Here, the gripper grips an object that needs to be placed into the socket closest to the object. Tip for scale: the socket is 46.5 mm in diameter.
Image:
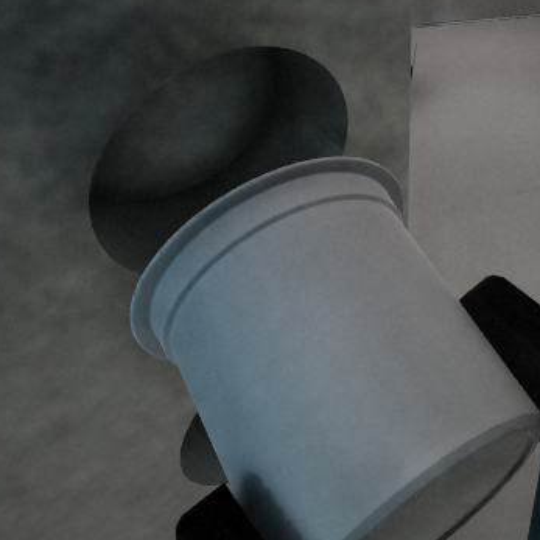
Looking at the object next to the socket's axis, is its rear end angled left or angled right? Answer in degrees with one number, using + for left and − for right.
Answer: +8
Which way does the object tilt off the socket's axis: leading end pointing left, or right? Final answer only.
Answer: right
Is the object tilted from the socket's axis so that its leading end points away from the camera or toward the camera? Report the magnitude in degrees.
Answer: toward, 5°
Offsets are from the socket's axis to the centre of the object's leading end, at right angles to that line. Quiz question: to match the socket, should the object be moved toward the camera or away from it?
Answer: Toward it
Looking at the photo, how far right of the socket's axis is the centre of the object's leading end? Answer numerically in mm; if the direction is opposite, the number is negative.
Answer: -4.3
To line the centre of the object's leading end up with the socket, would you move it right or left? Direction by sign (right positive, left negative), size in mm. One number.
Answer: +4.3
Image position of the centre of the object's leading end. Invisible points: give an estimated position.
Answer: (277, 258)
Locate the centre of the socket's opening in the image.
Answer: (234, 168)
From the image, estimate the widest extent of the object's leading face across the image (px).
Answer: 303 px
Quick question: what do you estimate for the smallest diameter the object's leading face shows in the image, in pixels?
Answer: 153 px
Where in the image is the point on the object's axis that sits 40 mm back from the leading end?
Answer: (407, 479)
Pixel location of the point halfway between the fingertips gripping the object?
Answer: (356, 408)
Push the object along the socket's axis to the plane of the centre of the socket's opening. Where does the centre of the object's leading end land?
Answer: (227, 199)
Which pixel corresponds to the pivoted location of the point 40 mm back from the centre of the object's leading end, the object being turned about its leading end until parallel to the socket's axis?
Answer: (435, 442)
